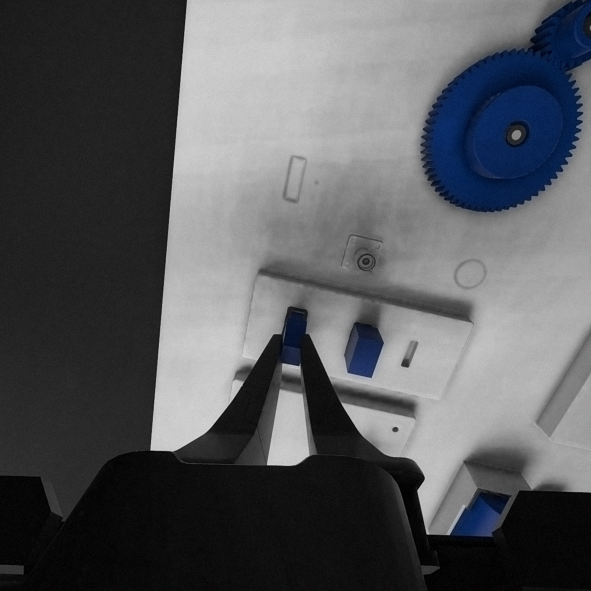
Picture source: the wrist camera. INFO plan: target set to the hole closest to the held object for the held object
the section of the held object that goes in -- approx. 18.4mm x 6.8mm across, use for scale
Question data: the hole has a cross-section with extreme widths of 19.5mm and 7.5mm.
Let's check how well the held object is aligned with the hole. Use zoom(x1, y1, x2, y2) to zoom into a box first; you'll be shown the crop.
zoom(240, 280, 340, 380)
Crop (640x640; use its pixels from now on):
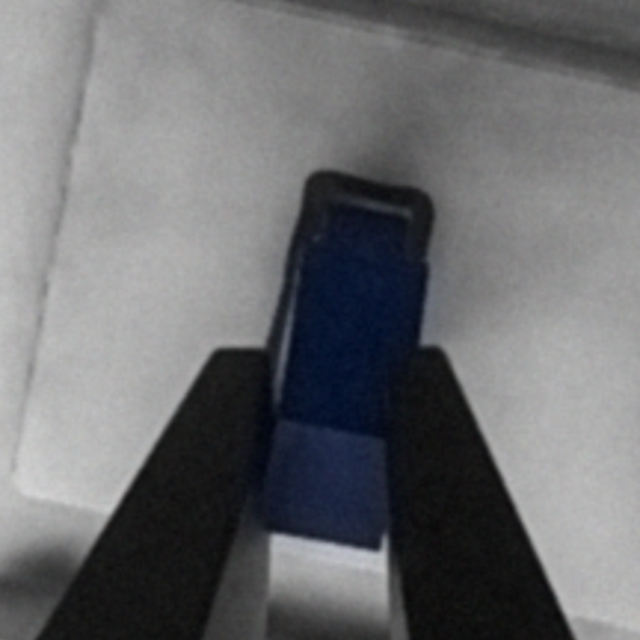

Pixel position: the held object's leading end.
(347, 304)

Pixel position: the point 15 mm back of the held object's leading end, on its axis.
(338, 401)

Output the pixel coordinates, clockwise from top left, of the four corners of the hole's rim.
(325, 189), (414, 209), (363, 412), (277, 393)

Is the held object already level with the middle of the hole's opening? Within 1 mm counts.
yes

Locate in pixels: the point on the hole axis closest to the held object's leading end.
(344, 307)

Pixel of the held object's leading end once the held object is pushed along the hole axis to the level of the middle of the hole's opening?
(348, 300)

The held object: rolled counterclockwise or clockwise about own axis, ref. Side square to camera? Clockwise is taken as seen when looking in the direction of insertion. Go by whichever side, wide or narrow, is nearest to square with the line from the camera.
clockwise

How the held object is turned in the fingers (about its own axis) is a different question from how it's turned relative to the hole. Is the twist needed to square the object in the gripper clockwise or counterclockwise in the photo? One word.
counterclockwise

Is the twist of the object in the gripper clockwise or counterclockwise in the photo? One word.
clockwise

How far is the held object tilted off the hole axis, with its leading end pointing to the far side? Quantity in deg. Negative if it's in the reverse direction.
-4.0

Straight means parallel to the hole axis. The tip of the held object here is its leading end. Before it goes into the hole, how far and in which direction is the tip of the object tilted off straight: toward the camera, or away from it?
4.0° toward the camera

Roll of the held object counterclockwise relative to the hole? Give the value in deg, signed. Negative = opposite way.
1.5

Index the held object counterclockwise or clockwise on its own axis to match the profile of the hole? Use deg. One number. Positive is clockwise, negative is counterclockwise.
1.5
